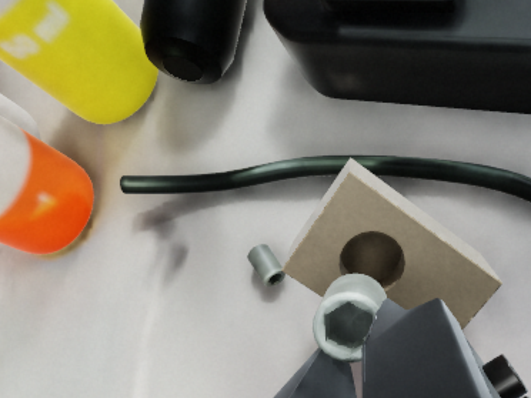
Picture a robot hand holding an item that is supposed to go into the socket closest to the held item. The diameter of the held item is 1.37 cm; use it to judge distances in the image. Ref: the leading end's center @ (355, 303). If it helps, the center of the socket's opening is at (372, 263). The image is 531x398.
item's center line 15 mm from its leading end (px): (350, 325)
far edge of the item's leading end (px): (357, 334)
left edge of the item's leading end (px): (324, 305)
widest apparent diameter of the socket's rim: 66 px
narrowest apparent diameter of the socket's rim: 63 px
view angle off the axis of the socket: 18°
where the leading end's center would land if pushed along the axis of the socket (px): (355, 270)
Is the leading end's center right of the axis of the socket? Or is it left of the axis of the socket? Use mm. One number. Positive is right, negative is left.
-4
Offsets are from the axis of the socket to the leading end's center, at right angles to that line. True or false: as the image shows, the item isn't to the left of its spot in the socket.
False
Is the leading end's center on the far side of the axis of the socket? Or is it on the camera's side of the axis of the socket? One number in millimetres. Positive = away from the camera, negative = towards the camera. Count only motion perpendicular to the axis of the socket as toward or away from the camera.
+2
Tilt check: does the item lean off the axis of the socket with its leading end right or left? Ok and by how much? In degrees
right, 4°
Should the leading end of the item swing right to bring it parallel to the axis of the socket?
no
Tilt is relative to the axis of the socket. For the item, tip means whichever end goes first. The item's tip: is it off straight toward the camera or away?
Away, by 6°.
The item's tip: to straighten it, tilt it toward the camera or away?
Toward, by 6°.
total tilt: 8°
